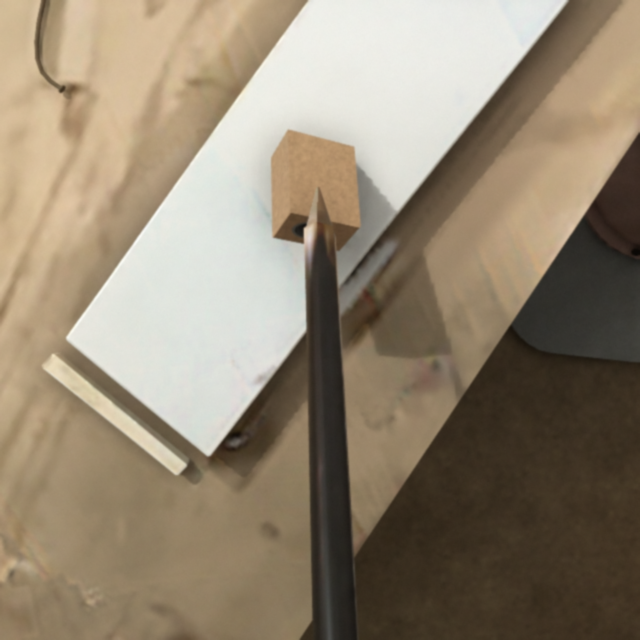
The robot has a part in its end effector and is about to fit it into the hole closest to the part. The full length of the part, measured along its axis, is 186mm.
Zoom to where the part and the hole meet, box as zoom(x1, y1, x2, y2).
zoom(220, 110, 430, 320)
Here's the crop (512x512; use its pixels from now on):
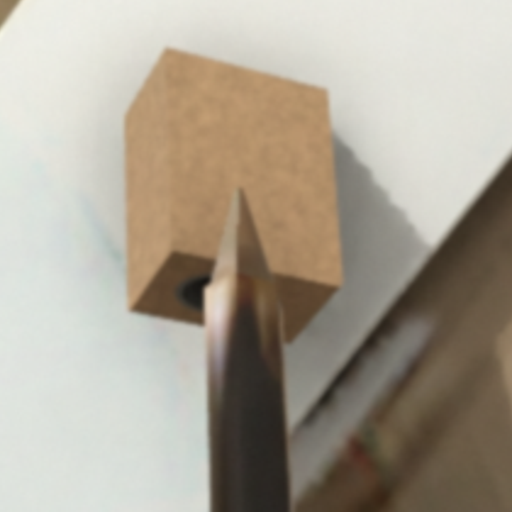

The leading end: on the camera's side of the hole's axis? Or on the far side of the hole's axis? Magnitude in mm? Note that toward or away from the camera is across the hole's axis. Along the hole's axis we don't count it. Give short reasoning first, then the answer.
Leading end at [239, 189], hole at [213, 293]
Gap along the axis ≈ 0.3 mm
Pushed straight in, it lands at [239, 186]
Its miss has a component of 105.5 px towards the camera
Scale that way ≈ 5.35 px/mm
Offset = 105.5 / 5.35 = 19.7 mm
Answer: 19.7 mm to the camera's side

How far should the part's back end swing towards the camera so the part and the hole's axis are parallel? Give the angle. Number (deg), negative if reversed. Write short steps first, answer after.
If it were straight, the part would be seen about 54° from end-on
It's seen about 44° from end-on
Its back end leans 54 - 44 = 10° towards the camera, so its leading end points away from the camera
Answer: -10
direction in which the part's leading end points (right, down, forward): [-0.03, -0.81, 0.59]
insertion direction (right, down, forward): [-0.04, -0.90, 0.44]
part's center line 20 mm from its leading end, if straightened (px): [247, 357]
